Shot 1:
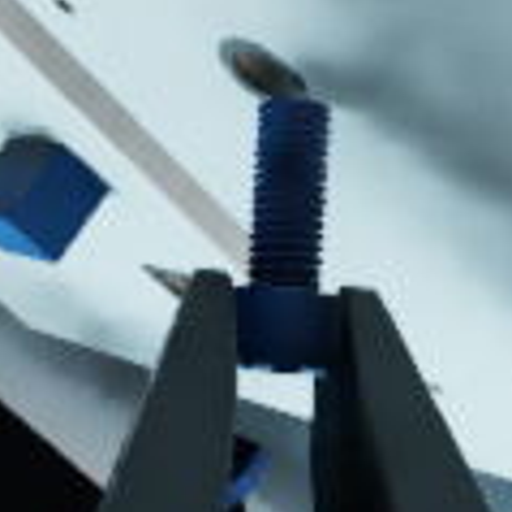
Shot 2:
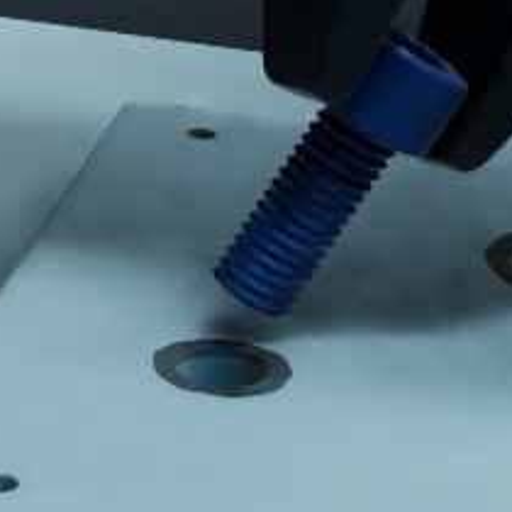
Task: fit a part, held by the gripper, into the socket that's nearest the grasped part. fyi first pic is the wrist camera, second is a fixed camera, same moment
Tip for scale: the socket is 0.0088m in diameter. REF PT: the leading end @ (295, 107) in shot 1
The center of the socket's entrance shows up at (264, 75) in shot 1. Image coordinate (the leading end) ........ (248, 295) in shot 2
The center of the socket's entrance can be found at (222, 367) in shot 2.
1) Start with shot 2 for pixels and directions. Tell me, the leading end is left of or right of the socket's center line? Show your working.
Leading end at (248, 295), socket at (222, 367)
Gap along the axis ≈ 4.0 mm
Pushed straight in, it lands at (245, 333)
Its miss has a component of 20.4 px right
Scale that way ≈ 10.71 px/mm
Offset = 20.4 / 10.71 = 1.9 mm
Final answer: right

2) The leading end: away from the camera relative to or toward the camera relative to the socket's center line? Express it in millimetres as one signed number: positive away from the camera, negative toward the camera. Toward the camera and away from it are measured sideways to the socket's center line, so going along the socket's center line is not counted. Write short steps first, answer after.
Shot 2: leading end at (248, 295), socket at (222, 367)
Shot 1: leading end at (295, 107), socket at (264, 75)
Let g be the gap along the axis, d the offset away from shot 2's camera, and s the offset to the right in shot 2
s ≈ 1.9 mm
In shot 2 it looks 7.0 mm out along the axis: 0.91 g + 0.41 d = 7.0
In shot 1 it looks 0.9 mm out along the axis: 0.92 g - 0.37 d + 0.15 s = 0.9
Solving: g = 4.0 mm, d = 8.2 mm
Final answer: 8.2

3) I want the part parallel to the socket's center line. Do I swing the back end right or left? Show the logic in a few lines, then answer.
Leading end at (248, 295)
20 mm back along its center line: (364, 122)
If it were straight, that would be at (263, 95)
The difference has a component of 103.9 px right
At about 10.86 px/mm, that's 103.9 / 10.86 = 9.6 mm
Its back end leans asin(9.6 / 20) = 29° that way, so its leading end points left
Final answer: left

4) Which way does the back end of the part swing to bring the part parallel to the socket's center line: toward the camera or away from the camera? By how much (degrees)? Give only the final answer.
toward, 6°
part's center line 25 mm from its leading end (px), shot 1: (277, 338)
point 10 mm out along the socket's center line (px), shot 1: (217, 143)
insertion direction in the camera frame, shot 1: [0.55, -0.76, 0.36]
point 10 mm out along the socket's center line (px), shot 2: (229, 267)
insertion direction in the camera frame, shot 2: [-0.12, 0.90, 0.42]
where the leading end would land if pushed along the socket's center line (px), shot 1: (313, 79)

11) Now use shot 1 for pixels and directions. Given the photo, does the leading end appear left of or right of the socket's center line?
right
